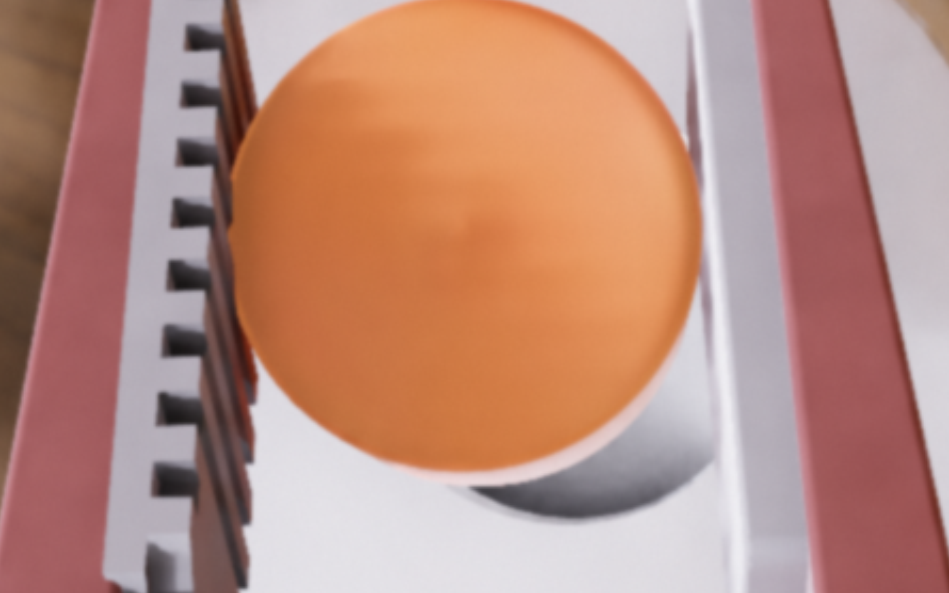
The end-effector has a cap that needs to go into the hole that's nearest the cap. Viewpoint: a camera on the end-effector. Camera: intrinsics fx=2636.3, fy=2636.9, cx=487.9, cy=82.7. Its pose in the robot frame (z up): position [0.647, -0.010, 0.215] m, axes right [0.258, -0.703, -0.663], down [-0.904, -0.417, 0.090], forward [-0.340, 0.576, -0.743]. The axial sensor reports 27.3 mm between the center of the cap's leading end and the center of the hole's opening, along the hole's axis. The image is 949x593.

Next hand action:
Swing the cap's rear end 2.2° toward the bottom of the picture, pivoting on its leading end. Move the cap 4.5 mm right. Then guide it straight in.
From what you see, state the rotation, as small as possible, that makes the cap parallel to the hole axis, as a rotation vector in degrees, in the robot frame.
[-1, -2, -1]
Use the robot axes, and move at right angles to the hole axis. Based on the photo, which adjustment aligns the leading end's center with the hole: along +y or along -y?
-y
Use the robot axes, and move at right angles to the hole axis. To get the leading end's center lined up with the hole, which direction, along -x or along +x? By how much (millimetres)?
+x, 0.3 mm
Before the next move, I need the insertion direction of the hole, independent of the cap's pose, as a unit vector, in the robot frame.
[-0.44, 0.47, -0.77]
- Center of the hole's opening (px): (565, 309)
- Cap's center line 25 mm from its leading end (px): (460, 226)
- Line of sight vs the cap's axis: 6.1°
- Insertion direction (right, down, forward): [0.07, 0.13, 0.99]
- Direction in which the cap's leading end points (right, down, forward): [0.04, 0.17, 0.98]
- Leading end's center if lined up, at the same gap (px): (549, 289)
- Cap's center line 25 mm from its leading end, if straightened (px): (448, 243)
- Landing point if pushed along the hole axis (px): (505, 293)
